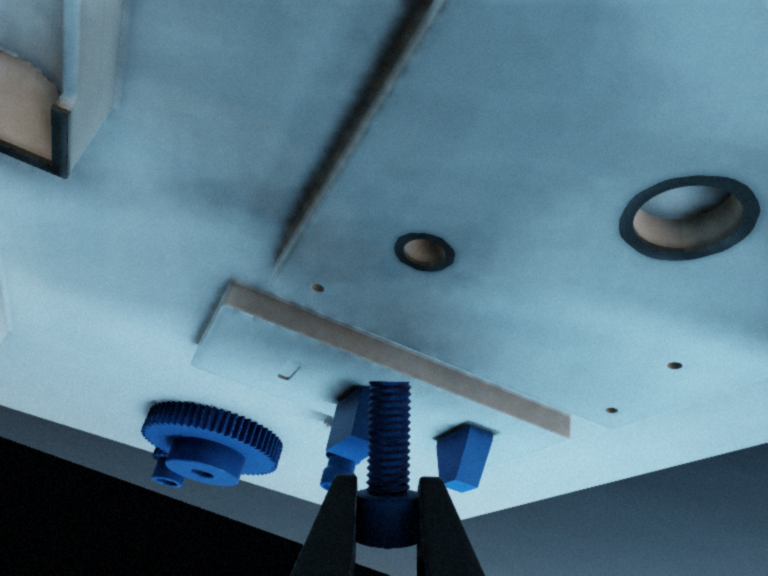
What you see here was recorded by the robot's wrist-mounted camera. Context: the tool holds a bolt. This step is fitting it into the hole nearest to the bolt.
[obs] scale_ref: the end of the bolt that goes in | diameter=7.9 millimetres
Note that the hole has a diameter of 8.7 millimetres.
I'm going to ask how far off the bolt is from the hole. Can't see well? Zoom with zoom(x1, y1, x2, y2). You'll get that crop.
zoom(120, 116, 580, 576)
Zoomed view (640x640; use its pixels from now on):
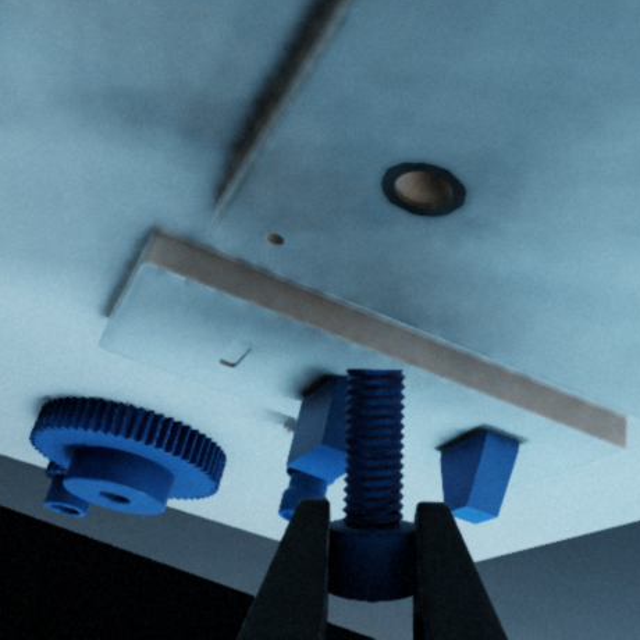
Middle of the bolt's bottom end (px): (375, 369)
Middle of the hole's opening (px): (423, 190)
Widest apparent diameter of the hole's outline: 58 px
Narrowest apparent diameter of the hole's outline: 36 px
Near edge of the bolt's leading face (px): (378, 369)
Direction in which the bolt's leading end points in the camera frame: [0.02, -0.99, 0.15]
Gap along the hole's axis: 29.2 mm
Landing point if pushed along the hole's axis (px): (410, 196)

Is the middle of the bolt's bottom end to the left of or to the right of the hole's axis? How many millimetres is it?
1.8 mm left

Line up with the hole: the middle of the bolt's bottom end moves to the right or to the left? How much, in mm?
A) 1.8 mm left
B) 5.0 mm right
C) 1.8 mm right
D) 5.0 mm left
C

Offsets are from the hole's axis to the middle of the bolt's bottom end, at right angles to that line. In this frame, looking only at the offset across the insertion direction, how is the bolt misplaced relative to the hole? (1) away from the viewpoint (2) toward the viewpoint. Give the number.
1

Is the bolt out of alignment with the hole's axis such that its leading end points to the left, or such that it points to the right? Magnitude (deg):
10 deg left

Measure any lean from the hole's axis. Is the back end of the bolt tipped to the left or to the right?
right

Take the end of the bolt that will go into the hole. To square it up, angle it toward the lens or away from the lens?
Away from the lens

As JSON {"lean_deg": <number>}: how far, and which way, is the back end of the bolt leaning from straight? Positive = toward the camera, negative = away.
{"lean_deg": -25}
